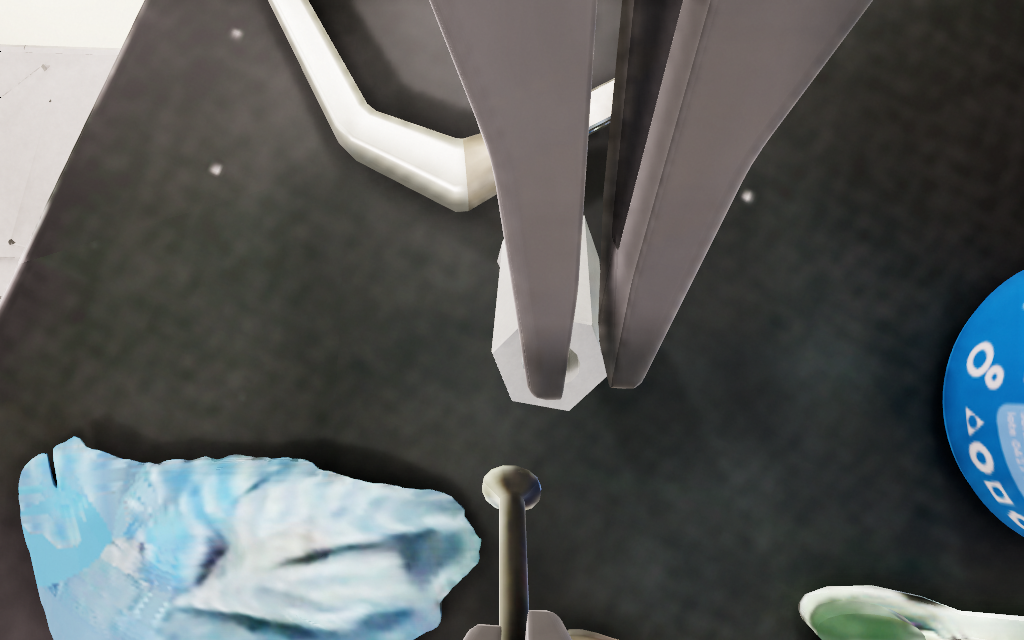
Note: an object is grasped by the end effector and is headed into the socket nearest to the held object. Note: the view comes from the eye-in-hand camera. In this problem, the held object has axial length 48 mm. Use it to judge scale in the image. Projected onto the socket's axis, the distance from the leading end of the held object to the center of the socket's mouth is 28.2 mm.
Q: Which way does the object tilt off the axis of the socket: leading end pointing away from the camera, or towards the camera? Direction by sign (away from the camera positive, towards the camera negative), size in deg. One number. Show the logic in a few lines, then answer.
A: Leading end at (511, 485)
20 mm back along its center line: (507, 587)
If it were straight, that would be at (506, 589)
The difference has a component of 1.9 px towards the camera
At about 6.28 px/mm, that's 1.9 / 6.28 = 0.3 mm
Its tail end leans asin(0.3 / 20) = 1° that way, so its leading end points away from the camera
Answer: 1

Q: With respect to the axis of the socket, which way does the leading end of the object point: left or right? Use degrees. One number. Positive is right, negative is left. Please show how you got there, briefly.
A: Leading end at (511, 485)
20 mm back along its center line: (507, 587)
If it were straight, that would be at (506, 589)
The difference has a component of 1.6 px right
At about 8.38 px/mm, that's 1.6 / 8.38 = 0.2 mm
Its tail end leans asin(0.2 / 20) = 1° that way, so its leading end points left
Answer: -1

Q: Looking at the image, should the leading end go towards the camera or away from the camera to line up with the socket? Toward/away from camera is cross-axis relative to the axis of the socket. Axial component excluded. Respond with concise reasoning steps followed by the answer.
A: Leading end at (511, 485), socket at (550, 363)
Gap along the axis ≈ 28.2 mm
Pushed straight in, it lands at (517, 375)
Its miss has a component of 12.6 px away from the camera
Scale that way ≈ 5.33 px/mm
Offset = 12.6 / 5.33 = 2.4 mm
Answer: towards

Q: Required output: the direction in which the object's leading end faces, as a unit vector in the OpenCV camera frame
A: [0.02, -0.47, 0.88]
